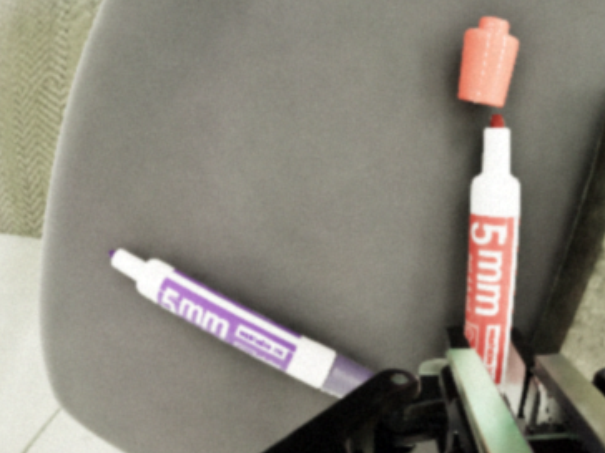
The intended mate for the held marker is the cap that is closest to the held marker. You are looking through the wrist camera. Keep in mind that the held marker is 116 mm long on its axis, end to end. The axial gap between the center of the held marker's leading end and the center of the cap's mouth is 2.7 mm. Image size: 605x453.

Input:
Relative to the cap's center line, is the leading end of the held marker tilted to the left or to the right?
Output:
Left

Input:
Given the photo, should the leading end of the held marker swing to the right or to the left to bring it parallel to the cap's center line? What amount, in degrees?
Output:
Right, 10°

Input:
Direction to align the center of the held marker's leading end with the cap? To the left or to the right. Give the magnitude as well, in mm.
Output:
Left, 6 mm

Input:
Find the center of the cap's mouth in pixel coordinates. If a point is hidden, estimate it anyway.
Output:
[480, 102]

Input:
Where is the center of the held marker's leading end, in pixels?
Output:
[497, 114]

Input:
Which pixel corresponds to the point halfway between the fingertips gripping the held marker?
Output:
[480, 348]

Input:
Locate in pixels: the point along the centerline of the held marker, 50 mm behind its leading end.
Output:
[493, 254]

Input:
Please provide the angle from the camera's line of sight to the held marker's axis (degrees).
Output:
84°

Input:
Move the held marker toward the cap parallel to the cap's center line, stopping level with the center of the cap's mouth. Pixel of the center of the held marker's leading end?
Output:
[498, 106]

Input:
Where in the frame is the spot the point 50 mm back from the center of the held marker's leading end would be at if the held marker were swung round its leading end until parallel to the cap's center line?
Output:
[469, 246]

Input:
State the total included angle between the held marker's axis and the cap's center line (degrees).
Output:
12°
